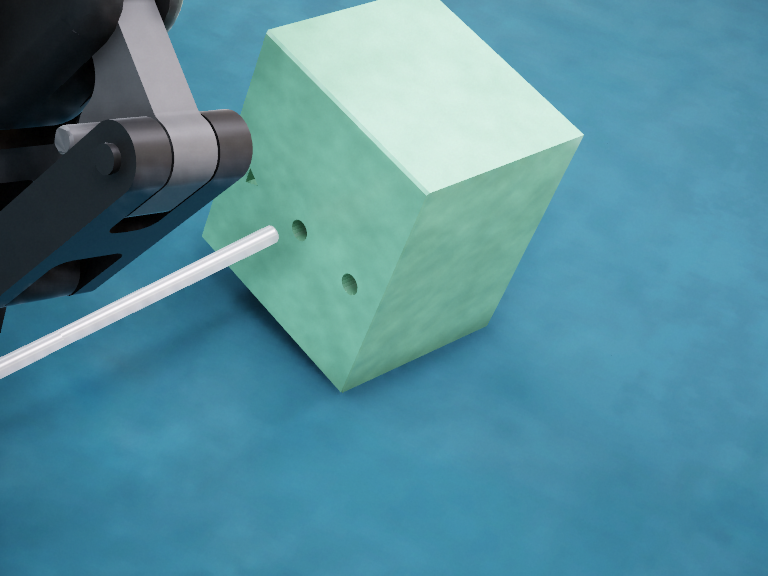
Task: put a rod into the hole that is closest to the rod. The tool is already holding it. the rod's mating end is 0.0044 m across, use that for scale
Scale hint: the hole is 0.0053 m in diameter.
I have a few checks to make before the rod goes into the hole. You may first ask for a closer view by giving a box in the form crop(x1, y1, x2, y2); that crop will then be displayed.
crop(170, 140, 370, 340)
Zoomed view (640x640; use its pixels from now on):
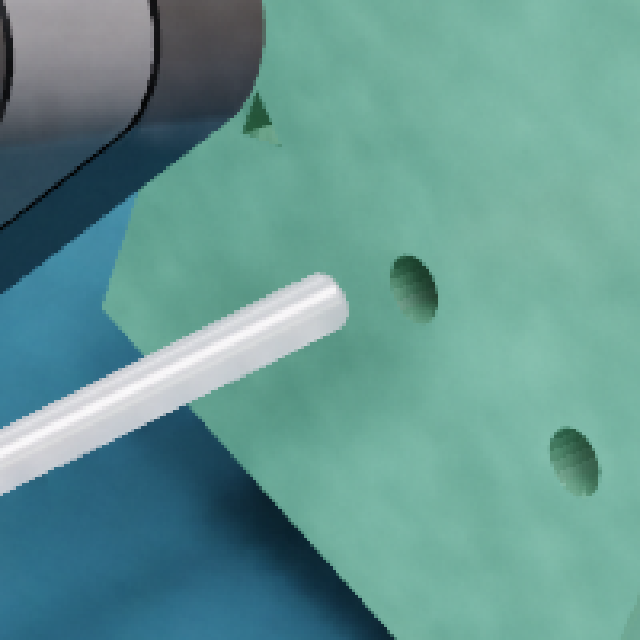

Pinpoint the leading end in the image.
(333, 297)

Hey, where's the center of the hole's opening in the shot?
(414, 289)

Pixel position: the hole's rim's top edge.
(401, 255)

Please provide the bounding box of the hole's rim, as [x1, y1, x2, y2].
[390, 254, 438, 323]

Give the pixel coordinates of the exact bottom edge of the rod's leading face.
(346, 325)

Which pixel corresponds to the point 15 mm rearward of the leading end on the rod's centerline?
(169, 378)

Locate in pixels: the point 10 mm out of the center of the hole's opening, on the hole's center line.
(310, 328)

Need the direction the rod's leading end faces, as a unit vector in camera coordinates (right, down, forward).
[0.74, -0.40, 0.54]

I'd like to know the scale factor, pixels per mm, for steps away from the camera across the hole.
8.1

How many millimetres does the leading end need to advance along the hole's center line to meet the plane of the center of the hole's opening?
7 mm

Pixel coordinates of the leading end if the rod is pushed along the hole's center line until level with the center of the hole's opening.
(404, 271)

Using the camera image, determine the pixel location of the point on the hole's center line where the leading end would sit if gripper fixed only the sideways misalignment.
(343, 315)

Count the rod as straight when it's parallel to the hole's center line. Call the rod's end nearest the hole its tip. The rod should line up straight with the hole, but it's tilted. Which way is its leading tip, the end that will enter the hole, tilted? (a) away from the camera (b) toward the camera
b

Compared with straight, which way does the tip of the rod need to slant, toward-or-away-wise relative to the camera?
Away from the camera

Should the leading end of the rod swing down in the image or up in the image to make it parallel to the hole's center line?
Down

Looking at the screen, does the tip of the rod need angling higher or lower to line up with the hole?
Lower

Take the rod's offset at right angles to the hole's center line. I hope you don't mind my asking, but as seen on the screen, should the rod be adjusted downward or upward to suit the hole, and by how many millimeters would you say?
Downward, 1 mm

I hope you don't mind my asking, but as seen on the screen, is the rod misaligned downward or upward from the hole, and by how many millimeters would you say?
Upward, 1 mm

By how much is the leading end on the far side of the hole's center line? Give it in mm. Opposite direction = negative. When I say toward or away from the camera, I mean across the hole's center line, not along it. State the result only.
0
